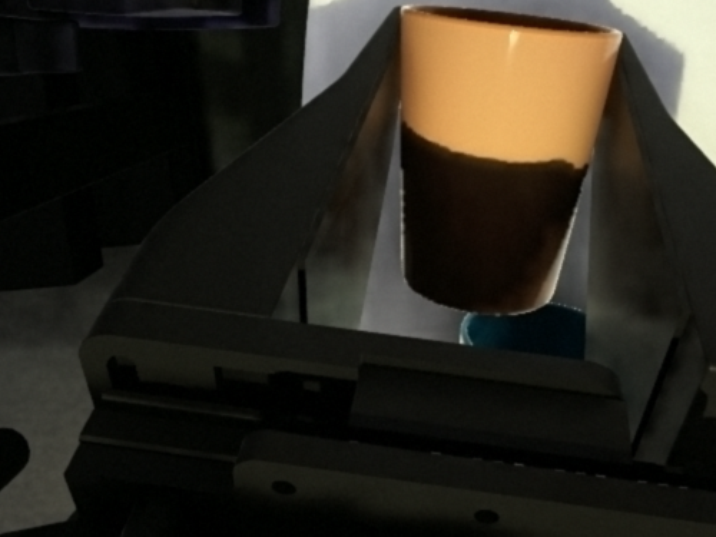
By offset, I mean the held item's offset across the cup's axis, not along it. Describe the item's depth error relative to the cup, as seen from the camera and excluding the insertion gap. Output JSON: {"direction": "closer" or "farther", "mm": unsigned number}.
{"direction": "closer", "mm": 24.3}
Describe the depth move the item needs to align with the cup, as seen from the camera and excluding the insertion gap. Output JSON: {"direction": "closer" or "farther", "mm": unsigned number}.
{"direction": "farther", "mm": 24.3}
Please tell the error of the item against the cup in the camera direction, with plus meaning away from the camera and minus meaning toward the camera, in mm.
-24.3 mm
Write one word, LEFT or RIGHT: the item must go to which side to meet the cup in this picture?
RIGHT
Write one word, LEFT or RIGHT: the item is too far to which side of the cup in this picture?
LEFT
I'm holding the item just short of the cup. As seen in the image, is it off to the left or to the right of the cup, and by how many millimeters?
To the left, 16.8 mm
